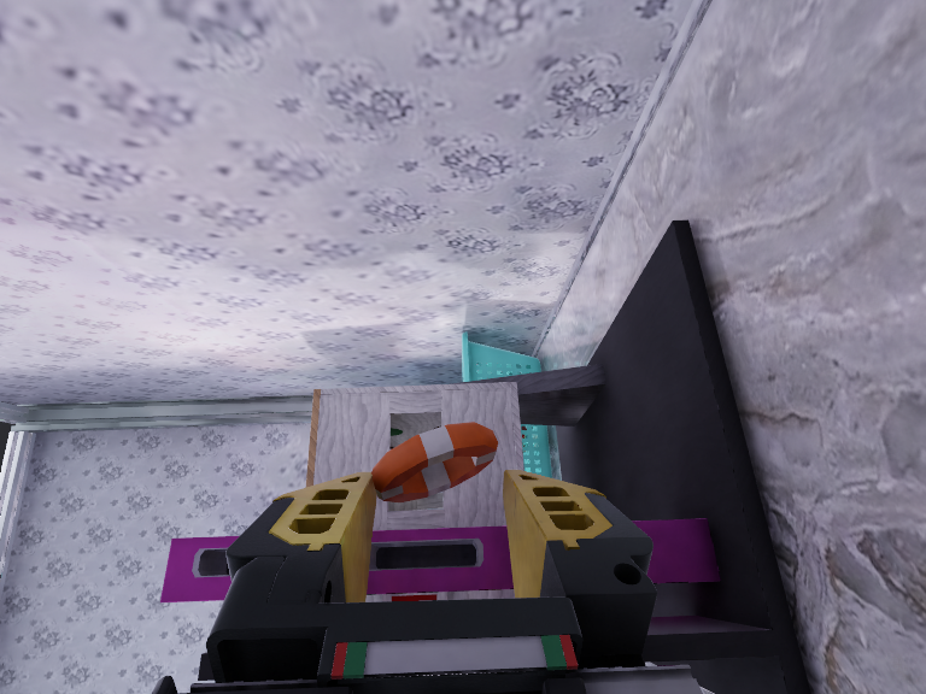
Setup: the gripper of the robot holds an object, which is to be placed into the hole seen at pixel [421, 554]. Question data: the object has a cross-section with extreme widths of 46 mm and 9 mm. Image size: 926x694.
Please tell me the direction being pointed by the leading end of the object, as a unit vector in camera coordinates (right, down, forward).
[-0.05, 0.53, 0.85]
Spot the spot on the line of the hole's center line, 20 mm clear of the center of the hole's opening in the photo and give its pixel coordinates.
x=417, y=552
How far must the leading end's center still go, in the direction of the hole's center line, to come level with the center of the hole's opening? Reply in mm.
Hard to tell when looking along the axis: about 3 to 28 mm. A side view would help.
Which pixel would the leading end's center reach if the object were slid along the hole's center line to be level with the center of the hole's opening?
x=438, y=492
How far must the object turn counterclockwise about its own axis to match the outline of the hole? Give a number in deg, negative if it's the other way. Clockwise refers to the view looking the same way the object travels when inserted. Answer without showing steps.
-19
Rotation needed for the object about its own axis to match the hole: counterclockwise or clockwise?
clockwise
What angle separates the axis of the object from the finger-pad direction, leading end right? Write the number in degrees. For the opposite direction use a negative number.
0
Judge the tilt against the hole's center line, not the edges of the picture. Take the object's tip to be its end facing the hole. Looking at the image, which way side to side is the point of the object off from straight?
Left
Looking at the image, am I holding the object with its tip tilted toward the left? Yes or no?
Yes
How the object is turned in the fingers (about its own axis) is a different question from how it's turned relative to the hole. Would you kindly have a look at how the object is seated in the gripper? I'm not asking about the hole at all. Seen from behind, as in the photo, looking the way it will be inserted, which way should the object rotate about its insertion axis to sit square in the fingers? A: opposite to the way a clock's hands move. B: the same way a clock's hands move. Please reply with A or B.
B
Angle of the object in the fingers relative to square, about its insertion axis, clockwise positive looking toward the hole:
-20°
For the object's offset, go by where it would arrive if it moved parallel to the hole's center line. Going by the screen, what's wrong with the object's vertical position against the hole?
It's high
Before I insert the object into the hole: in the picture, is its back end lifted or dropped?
Lifted
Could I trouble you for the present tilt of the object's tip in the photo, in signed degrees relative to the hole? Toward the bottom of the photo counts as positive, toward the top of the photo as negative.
+7°
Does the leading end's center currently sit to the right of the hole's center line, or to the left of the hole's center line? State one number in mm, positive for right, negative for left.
6
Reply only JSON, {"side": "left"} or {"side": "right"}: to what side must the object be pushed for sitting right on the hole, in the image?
{"side": "left"}
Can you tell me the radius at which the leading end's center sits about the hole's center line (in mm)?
26 mm
